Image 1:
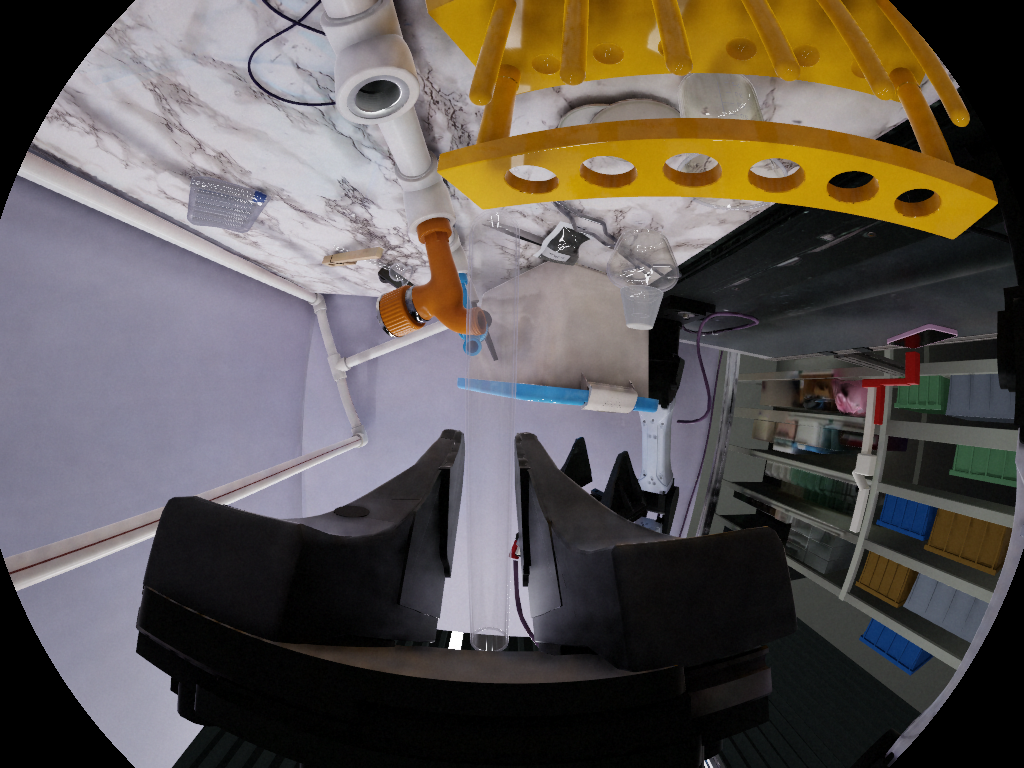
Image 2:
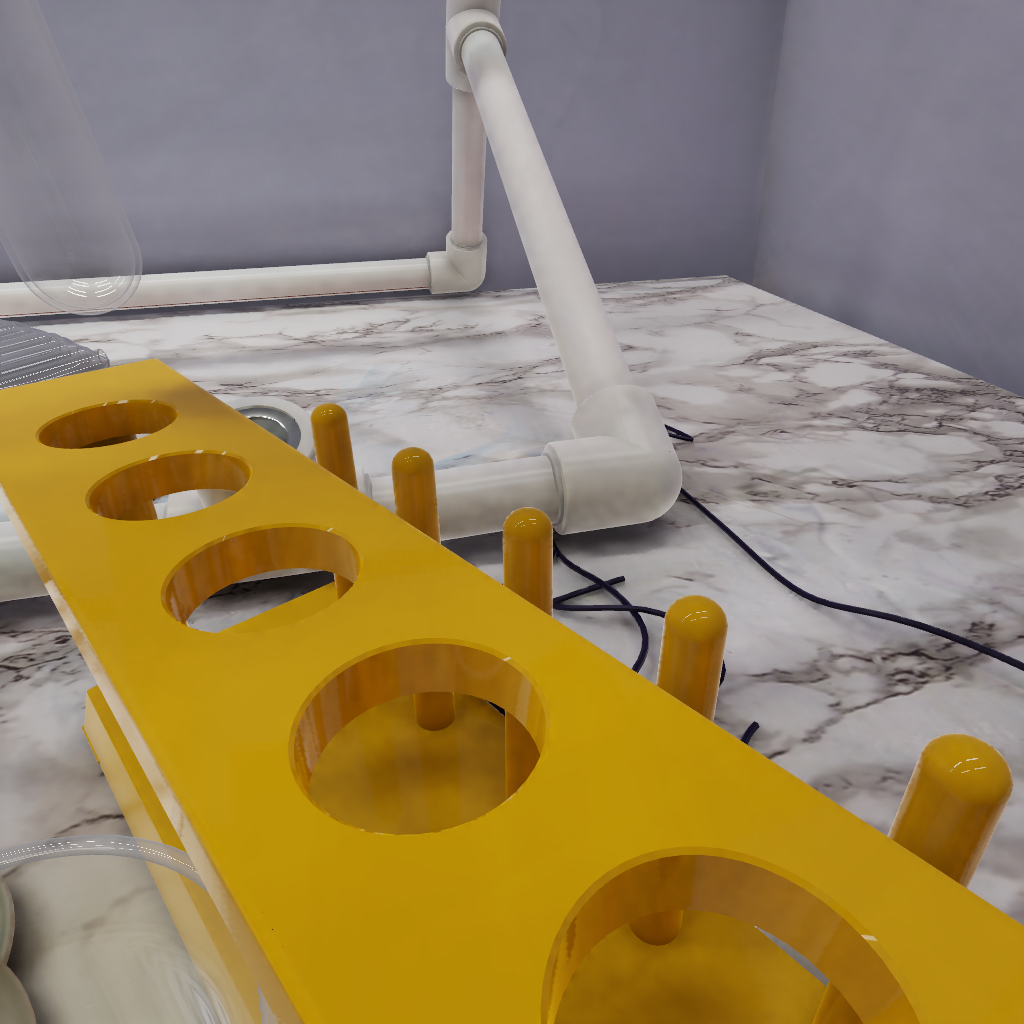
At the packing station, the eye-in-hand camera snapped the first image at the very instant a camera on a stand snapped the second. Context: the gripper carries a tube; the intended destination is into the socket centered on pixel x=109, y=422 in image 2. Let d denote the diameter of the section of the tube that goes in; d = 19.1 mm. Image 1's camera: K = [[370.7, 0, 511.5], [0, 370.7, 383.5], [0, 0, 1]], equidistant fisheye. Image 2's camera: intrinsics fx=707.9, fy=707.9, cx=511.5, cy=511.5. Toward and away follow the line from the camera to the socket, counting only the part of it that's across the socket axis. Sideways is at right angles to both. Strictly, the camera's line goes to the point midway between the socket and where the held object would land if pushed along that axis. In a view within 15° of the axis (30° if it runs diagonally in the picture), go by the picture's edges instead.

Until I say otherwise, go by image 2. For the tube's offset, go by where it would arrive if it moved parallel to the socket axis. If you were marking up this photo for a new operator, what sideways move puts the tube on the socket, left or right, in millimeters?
Left, 4 mm
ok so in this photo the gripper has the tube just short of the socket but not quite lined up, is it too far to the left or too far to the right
too far to the right
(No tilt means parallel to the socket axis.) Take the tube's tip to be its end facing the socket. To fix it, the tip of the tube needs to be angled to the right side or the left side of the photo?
It needs to be angled to the left side.
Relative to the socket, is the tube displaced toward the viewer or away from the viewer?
Away from the viewer
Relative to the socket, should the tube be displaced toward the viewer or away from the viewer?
Toward the viewer
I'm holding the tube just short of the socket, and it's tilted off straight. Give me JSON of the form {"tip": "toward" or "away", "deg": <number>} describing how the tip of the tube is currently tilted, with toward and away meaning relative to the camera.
{"tip": "away", "deg": 3.1}
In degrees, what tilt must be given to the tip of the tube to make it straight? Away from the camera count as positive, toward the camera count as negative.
-3.1°
